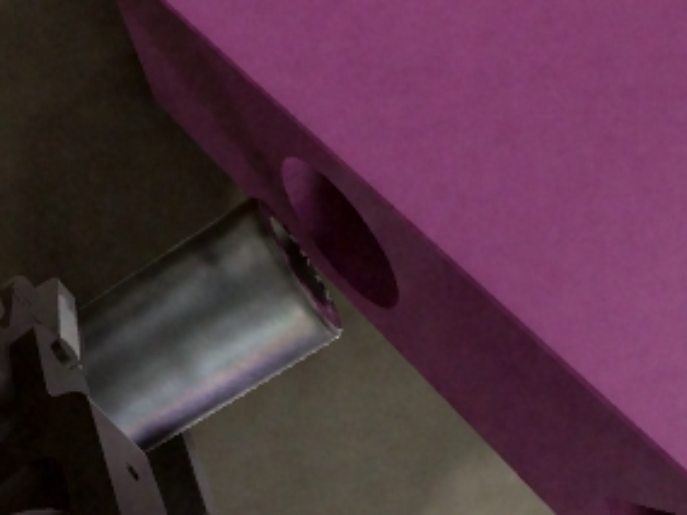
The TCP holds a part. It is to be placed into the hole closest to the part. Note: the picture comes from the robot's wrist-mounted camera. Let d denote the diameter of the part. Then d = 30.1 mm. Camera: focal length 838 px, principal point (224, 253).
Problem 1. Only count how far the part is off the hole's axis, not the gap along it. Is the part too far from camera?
Yes

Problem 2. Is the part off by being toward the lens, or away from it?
Away from the lens, 4.4 mm.

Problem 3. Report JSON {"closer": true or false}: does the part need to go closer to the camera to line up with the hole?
{"closer": true}

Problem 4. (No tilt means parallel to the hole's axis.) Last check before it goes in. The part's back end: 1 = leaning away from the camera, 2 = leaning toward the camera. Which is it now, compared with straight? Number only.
1
